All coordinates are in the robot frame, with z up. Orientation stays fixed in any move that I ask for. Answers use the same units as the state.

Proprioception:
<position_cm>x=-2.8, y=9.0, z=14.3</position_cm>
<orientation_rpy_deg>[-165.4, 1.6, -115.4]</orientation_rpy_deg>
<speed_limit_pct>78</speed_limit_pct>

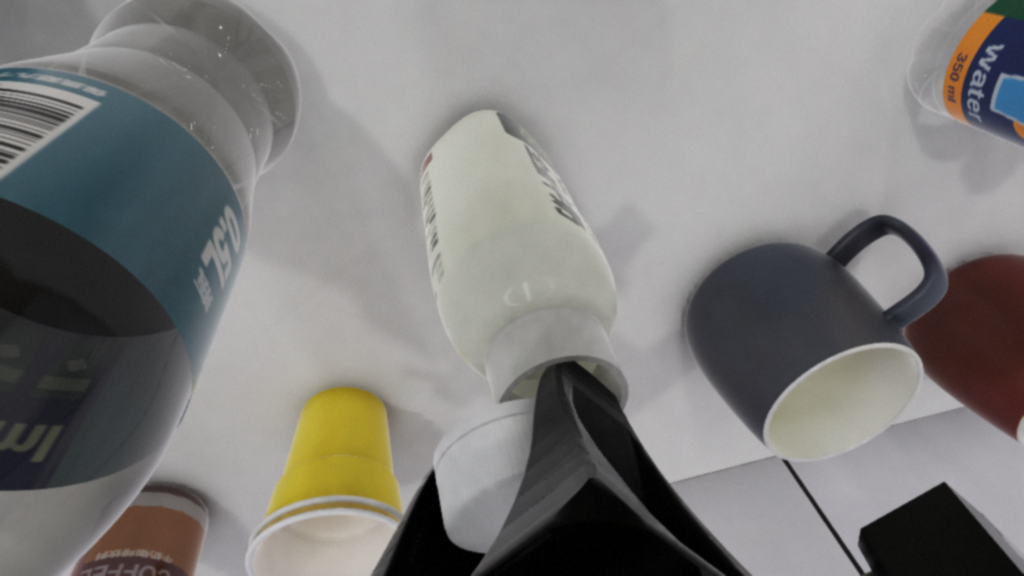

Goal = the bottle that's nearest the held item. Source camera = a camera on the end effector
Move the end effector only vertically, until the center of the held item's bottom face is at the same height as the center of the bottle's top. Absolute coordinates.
x=-2.8, y=9.0, z=14.0
